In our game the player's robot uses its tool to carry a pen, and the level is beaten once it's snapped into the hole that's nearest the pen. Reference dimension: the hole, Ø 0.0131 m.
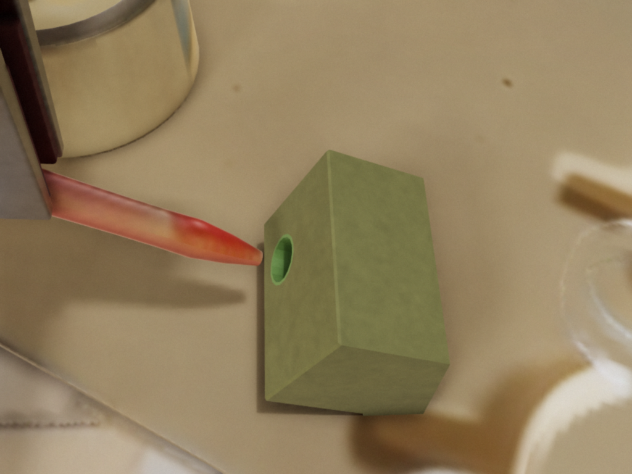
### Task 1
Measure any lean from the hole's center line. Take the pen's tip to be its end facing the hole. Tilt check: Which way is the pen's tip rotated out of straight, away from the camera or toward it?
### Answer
The tip is rotated 6° away from the camera.

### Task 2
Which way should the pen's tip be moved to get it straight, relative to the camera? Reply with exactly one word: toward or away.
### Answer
toward

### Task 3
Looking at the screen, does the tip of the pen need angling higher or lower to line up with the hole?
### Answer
Higher

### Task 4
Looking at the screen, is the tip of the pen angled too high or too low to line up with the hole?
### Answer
Too low

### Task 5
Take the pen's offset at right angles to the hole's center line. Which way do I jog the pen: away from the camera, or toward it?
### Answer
away

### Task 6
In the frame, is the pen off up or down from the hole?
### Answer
down
